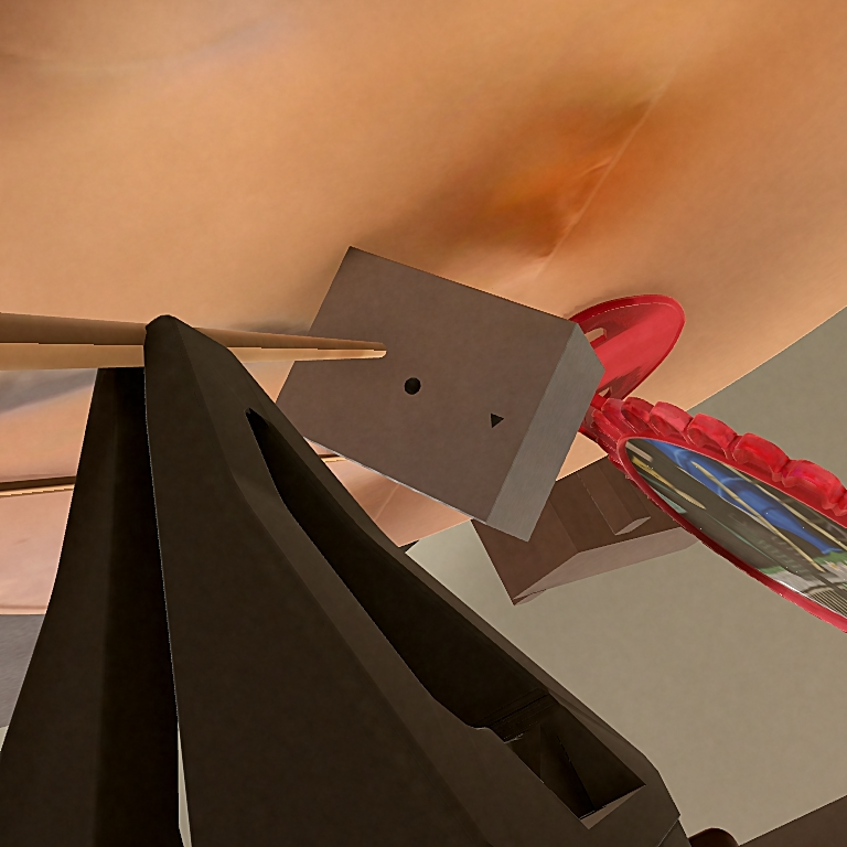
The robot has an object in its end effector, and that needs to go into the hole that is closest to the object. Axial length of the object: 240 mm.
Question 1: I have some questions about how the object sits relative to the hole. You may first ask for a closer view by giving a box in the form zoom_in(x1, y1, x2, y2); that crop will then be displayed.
zoom_in(320, 270, 460, 410)
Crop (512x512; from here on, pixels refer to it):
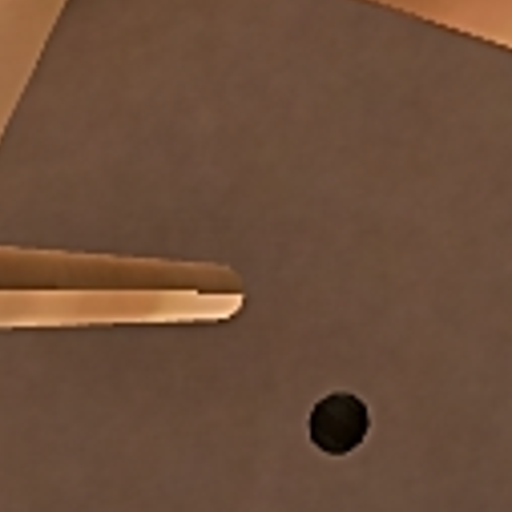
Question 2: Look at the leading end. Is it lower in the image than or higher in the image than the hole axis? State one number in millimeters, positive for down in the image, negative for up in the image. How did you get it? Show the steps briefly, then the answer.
Leading end at [217, 291], hole at [338, 423]
Gap along the axis ≈ 24.9 mm
Pushed straight in, it lands at [346, 388]
Its miss has a component of 34.4 px up in the image
Scale that way ≈ 12.19 px/mm
Offset = 34.4 / 12.19 = 2.8 mm
So: -2.8
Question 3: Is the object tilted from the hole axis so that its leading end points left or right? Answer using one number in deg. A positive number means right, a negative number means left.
-10
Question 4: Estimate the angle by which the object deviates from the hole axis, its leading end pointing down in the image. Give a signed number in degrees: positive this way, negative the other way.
-18
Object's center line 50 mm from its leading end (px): [10, 286]
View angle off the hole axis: 27 degrees
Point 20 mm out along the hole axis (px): [236, 349]
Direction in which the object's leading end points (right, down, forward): [0.18, -0.08, 0.98]
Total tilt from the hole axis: 21 degrees
